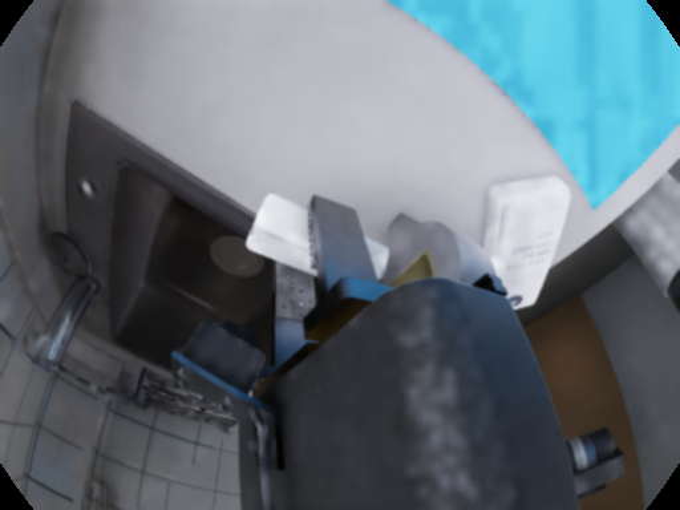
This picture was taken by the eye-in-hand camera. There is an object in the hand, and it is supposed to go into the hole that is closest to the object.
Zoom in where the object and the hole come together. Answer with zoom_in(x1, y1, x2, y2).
zoom_in(220, 150, 470, 400)
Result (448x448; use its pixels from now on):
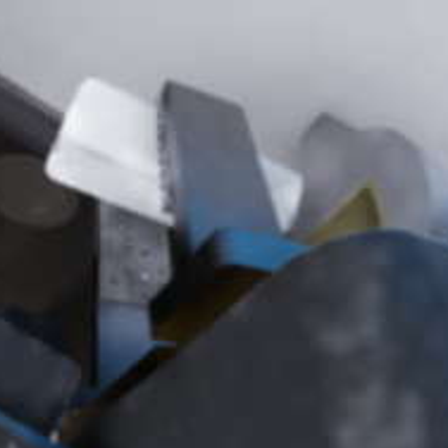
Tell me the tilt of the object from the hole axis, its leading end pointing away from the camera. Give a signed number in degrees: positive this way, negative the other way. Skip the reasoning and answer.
0
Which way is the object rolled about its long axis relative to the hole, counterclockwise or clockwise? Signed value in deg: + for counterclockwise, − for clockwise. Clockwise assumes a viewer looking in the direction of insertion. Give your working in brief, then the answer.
Across its leading end, its midline runs from [261, 241] to [272, 193]
Matched to the hole, that would run from [267, 237] to [266, 198]
So it's rolled about 26° clockwise
Answer: -26
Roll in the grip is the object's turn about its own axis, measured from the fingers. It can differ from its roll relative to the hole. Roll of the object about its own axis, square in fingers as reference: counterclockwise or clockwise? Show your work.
Across its leading end, its midline runs from [261, 241] to [272, 193]
Square in the fingers, that would run from [267, 237] to [266, 198]
So it's rolled about 26° clockwise
Answer: clockwise
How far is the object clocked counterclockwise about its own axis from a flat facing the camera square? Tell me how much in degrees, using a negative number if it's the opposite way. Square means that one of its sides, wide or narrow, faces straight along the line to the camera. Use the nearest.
22
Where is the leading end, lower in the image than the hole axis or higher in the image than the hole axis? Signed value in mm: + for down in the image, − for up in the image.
-0.2
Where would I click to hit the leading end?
[267, 217]
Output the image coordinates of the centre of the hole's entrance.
[332, 244]
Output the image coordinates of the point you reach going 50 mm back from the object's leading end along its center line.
[122, 154]
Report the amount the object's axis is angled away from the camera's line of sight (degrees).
64°
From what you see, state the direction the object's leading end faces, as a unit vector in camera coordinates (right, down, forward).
[0.87, 0.38, 0.32]
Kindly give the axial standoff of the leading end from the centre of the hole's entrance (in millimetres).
25.7 mm
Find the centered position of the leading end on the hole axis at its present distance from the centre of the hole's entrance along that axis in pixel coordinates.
[269, 218]
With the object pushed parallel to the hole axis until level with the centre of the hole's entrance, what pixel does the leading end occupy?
[329, 242]
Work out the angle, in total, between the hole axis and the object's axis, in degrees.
1°
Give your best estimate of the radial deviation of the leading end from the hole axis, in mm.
2.3 mm
